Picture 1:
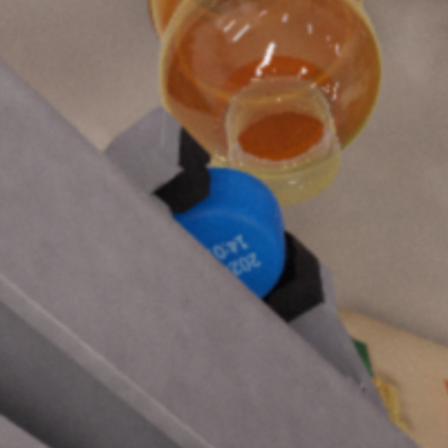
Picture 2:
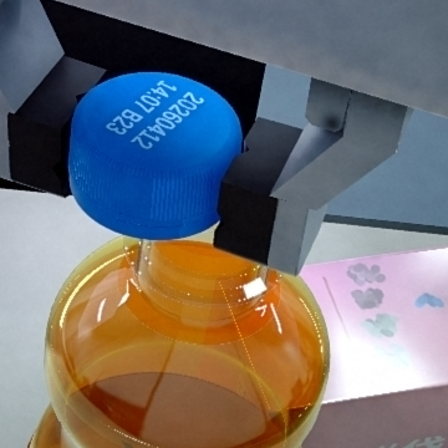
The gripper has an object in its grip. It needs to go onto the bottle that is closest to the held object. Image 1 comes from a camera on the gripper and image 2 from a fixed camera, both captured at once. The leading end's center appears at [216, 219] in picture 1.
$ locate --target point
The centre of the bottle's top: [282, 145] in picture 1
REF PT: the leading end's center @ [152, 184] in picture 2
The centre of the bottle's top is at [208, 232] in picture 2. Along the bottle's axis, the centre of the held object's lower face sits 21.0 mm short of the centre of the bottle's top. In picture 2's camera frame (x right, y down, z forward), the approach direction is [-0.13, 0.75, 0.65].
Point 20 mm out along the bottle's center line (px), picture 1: [292, 198]
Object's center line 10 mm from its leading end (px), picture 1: [217, 250]
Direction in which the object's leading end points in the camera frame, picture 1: [-0.03, -0.44, 0.90]
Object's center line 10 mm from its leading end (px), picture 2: [157, 138]
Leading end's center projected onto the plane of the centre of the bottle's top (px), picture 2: [141, 271]
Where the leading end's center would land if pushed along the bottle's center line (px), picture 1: [212, 163]
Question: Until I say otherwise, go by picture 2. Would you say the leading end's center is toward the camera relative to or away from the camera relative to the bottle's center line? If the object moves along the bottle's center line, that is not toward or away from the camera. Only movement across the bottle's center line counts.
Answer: Toward
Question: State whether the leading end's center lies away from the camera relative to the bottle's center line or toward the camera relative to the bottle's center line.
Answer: Toward
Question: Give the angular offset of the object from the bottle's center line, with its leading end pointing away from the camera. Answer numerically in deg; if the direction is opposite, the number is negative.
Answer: 0.4
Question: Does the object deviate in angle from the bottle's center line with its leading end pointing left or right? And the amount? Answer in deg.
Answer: 1.2° right
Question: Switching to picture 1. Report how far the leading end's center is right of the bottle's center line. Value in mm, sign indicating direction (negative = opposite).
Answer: -16.7
